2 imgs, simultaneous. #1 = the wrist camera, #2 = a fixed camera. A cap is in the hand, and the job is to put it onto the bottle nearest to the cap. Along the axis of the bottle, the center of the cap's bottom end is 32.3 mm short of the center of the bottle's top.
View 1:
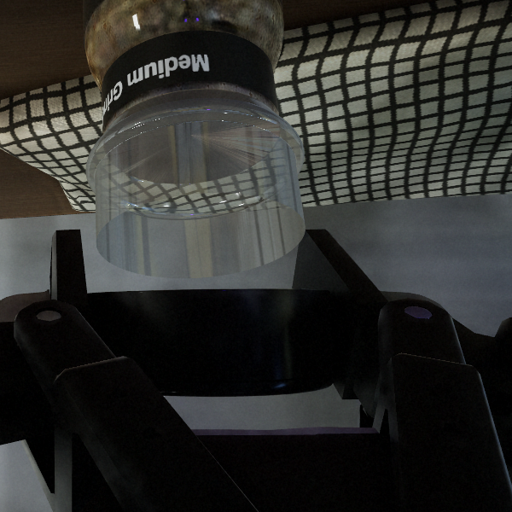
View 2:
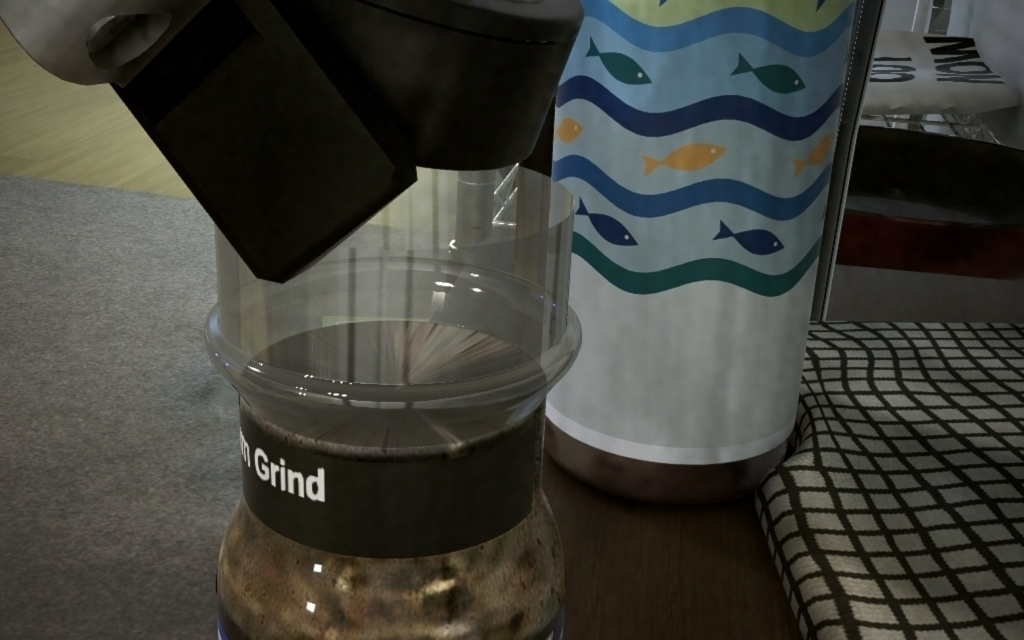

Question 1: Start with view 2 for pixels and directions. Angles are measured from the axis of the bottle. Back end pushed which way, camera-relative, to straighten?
Away from the camera.
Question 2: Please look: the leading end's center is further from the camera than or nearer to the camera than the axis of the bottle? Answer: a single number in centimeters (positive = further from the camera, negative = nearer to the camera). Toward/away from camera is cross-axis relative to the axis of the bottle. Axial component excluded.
0.14
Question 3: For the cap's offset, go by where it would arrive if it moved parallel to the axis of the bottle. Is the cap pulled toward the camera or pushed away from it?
pushed
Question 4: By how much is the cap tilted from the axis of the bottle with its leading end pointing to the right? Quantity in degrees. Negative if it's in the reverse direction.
-17
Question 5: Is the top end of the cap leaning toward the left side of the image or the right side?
Right side
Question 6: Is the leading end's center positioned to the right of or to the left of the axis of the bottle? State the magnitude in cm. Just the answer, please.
0.67 cm left
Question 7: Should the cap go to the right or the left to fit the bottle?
It should go to the right.
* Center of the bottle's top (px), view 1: (193, 176)
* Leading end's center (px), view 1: (202, 292)
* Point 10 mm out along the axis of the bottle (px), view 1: (196, 213)
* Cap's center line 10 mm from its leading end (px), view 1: (203, 339)
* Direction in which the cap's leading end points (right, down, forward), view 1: [-0.01, -1.00, 0.09]
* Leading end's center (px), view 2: (345, 77)
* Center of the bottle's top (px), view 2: (395, 313)
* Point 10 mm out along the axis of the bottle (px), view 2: (396, 244)
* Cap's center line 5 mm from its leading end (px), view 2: (357, 40)
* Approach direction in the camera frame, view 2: [-0.05, 0.93, 0.37]
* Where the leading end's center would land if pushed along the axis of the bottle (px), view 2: (347, 309)
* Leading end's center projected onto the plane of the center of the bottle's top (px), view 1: (191, 162)
